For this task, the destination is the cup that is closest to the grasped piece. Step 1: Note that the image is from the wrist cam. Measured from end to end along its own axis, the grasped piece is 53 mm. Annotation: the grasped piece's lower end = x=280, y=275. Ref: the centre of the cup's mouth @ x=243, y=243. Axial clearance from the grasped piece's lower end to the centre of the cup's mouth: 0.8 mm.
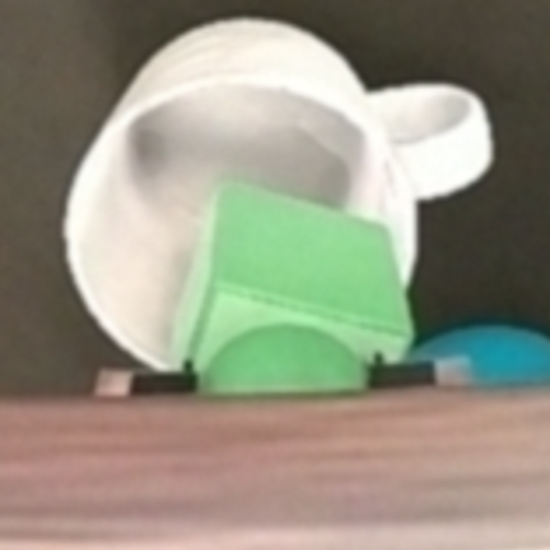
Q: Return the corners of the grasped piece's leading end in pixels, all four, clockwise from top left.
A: x=219, y=175, x=393, y=223, x=336, y=366, x=172, y=324

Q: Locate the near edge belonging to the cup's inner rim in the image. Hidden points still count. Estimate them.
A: x=243, y=83

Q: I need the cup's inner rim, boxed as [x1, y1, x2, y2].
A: [77, 84, 407, 381]

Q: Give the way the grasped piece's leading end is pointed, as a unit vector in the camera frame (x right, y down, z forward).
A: [-0.10, -0.40, 0.91]

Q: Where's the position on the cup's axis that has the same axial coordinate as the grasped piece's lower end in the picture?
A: x=243, y=245

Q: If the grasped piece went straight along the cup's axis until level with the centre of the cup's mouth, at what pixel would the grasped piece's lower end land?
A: x=280, y=273

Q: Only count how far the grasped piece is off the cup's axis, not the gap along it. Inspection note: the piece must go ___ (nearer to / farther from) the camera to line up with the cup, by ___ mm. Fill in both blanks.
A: Nearer to, 6.0 mm

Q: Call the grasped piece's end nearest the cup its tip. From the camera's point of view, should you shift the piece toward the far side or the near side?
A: The near side

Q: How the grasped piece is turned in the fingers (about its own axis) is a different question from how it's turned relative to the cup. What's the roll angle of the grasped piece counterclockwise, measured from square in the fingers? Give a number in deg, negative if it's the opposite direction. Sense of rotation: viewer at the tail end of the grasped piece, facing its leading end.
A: -20

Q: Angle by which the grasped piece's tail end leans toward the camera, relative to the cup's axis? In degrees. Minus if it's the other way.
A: 0

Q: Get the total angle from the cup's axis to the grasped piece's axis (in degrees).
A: 0°
